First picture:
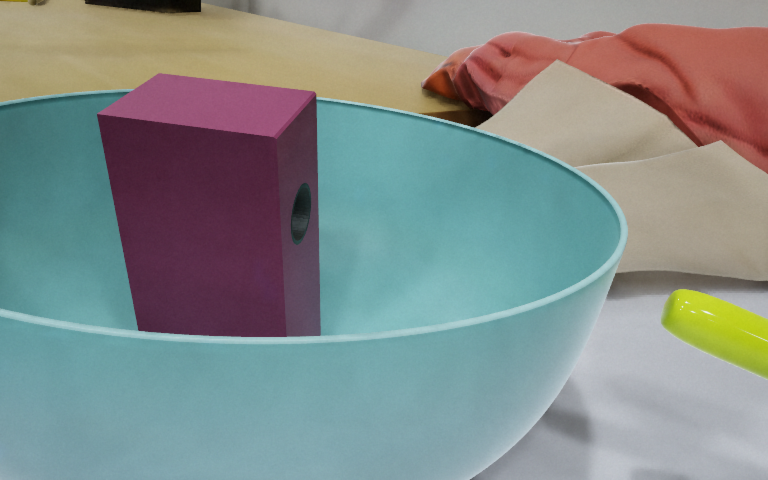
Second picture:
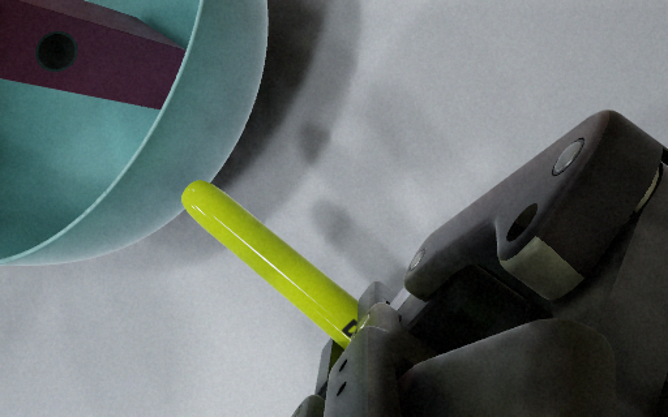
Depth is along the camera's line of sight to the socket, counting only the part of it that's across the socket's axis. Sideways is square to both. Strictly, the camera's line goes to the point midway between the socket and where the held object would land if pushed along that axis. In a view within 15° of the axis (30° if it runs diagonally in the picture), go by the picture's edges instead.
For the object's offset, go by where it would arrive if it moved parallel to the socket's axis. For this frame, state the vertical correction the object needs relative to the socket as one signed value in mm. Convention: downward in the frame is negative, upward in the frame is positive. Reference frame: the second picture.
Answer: +6.3 mm
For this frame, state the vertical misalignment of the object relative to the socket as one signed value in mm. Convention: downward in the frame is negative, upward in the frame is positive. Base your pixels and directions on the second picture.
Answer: -6.3 mm
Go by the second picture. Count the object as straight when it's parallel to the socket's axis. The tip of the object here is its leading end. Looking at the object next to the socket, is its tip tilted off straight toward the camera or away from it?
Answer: Its tip is tilted off toward the camera.
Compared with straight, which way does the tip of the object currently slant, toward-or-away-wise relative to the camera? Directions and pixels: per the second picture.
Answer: Toward the camera
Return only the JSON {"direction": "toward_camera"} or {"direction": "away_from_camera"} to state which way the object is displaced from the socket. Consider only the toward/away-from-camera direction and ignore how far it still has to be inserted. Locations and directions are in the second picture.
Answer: {"direction": "away_from_camera"}
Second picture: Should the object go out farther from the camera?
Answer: No
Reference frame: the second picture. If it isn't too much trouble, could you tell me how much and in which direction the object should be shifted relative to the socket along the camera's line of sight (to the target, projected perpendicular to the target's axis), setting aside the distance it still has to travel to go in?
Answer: 7.4 mm toward the camera
